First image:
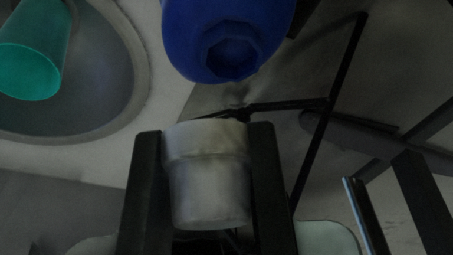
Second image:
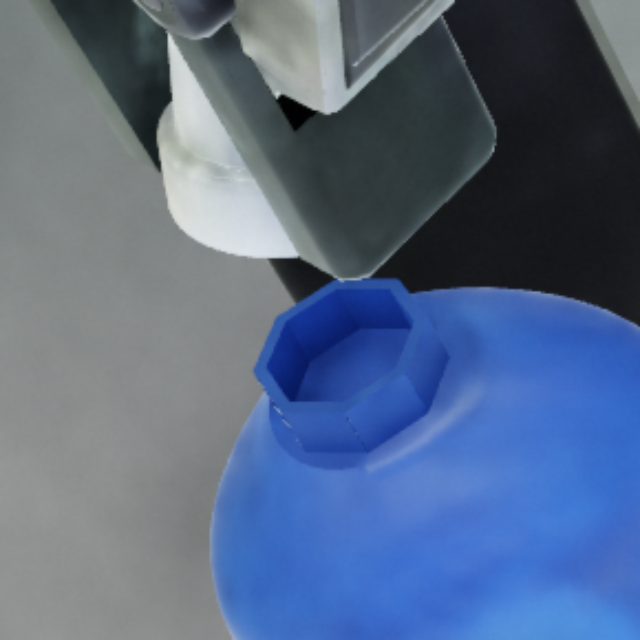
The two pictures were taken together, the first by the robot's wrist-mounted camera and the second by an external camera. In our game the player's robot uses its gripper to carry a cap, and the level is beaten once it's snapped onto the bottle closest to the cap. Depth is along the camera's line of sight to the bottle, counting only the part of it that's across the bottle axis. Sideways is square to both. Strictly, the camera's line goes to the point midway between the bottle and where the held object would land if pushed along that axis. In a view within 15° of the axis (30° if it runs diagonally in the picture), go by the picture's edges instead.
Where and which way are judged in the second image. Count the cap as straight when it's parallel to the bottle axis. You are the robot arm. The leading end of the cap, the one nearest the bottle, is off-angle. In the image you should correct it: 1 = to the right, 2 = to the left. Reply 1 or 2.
1
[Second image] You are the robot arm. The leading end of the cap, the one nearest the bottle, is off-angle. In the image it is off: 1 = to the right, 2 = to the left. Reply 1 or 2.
2
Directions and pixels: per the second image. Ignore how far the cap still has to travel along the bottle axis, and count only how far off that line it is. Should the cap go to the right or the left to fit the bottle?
It should go to the left.
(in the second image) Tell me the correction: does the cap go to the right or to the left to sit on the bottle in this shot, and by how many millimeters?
To the left, 4.3 millimeters
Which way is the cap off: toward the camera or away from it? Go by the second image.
Toward the camera, 7.4 mm.
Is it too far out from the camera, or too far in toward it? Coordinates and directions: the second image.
Too far in toward the camera, 7.4 mm.
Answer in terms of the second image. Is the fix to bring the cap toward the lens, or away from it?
Away from the lens, 7.4 mm.
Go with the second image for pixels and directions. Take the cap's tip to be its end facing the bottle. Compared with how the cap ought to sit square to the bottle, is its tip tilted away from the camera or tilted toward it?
Toward it
